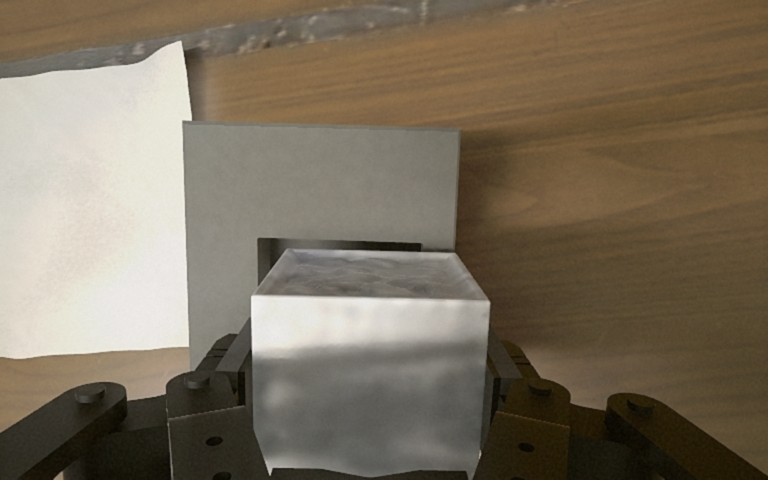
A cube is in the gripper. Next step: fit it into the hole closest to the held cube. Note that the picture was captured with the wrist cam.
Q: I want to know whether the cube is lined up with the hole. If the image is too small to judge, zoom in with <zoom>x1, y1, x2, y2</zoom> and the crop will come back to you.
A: <zoom>150, 30, 600, 480</zoom>
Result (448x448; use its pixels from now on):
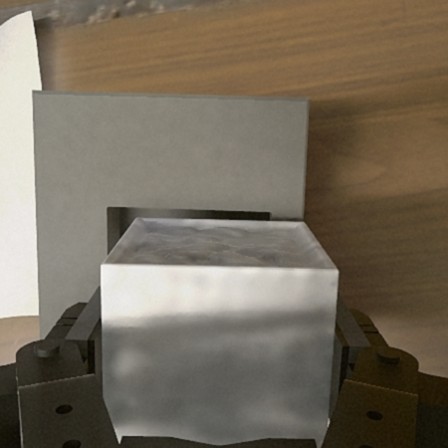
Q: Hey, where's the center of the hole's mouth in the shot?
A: (187, 285)
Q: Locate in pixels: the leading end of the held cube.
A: (218, 296)
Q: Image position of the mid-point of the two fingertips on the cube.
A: (218, 325)
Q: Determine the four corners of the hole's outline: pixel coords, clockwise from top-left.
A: (106, 206), (272, 212), (266, 361), (108, 355)
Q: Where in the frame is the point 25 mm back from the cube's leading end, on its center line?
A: (218, 327)
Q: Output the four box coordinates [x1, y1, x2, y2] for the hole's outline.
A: [106, 206, 272, 361]
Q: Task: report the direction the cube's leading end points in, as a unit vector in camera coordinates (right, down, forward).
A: [-0.02, -0.19, 0.98]
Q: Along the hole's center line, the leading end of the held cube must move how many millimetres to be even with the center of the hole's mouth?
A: 8.2 mm
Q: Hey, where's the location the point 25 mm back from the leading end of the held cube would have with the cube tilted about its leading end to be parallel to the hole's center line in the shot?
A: (213, 324)
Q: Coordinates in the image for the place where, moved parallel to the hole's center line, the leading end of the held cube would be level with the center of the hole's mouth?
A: (220, 288)
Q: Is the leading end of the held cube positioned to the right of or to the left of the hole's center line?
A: right
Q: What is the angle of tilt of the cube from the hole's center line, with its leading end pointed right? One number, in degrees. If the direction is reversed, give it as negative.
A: -4
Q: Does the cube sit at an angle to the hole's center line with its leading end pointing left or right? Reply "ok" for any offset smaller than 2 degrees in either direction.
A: left
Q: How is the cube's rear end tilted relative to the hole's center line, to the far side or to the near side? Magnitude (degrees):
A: 1 degree to the far side
